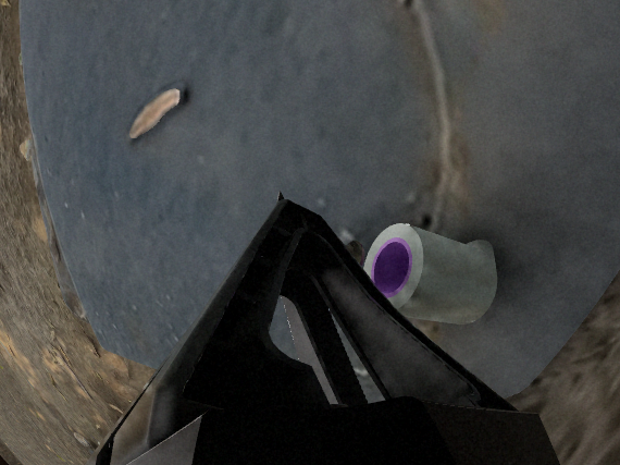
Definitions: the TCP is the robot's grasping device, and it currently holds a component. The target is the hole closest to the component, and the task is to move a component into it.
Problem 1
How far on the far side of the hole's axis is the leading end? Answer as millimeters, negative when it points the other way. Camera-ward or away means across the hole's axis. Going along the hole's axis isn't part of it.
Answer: 3

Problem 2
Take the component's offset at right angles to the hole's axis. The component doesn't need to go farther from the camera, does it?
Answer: No, it doesn't.

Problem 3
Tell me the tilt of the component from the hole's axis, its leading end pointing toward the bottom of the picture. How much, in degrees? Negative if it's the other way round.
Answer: -1

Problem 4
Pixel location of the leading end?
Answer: (357, 258)

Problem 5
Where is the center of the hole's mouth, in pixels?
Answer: (390, 267)

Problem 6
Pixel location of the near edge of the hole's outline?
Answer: (407, 271)

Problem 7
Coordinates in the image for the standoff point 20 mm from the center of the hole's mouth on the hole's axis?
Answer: (334, 252)

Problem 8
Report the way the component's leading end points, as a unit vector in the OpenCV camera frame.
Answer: [0.84, 0.34, 0.43]

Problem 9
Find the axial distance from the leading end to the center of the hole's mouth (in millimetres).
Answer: 10 mm

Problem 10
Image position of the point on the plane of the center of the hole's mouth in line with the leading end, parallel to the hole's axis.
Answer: (383, 266)
